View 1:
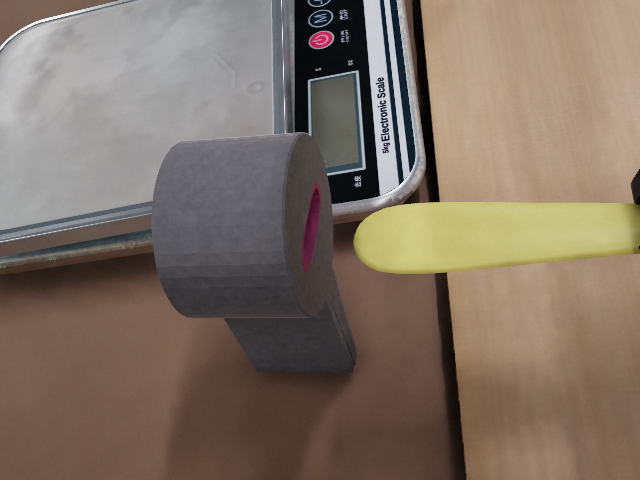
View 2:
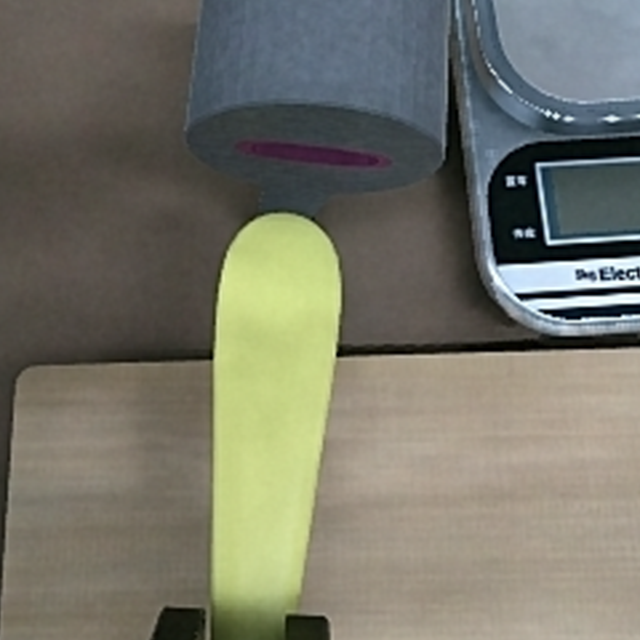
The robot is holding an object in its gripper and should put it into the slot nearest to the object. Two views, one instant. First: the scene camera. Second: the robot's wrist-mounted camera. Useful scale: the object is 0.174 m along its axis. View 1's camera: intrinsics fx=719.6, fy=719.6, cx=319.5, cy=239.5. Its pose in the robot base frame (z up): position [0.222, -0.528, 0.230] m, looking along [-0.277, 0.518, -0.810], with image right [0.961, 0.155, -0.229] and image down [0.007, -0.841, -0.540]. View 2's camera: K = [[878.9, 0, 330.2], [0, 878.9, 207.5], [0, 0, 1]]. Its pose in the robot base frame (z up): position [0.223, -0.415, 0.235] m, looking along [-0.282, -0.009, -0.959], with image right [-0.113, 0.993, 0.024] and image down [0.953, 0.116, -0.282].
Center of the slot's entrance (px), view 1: (312, 224)
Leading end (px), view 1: (354, 239)
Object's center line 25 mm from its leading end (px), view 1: (446, 236)
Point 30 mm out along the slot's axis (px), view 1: (419, 220)
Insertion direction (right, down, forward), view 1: [-0.97, 0.03, 0.25]
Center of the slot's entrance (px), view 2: (314, 154)
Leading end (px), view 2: (287, 213)
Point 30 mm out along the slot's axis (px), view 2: (303, 304)
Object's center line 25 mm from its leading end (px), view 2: (275, 341)
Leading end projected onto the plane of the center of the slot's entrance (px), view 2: (292, 155)
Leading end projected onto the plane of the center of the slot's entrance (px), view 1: (311, 241)
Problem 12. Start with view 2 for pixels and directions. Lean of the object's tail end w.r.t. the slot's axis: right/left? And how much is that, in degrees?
0°
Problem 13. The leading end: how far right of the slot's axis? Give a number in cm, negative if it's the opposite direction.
-0.4
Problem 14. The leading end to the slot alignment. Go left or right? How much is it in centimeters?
0.4 cm right
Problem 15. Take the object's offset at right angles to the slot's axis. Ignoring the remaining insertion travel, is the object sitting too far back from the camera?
Yes.
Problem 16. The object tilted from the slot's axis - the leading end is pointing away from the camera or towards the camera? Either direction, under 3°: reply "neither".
neither
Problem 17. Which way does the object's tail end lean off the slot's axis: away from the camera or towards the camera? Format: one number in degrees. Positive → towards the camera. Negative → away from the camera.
1
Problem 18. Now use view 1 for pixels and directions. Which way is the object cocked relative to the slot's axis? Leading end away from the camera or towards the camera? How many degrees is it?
1° away
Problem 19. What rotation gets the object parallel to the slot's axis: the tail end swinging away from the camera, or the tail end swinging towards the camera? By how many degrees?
1° away
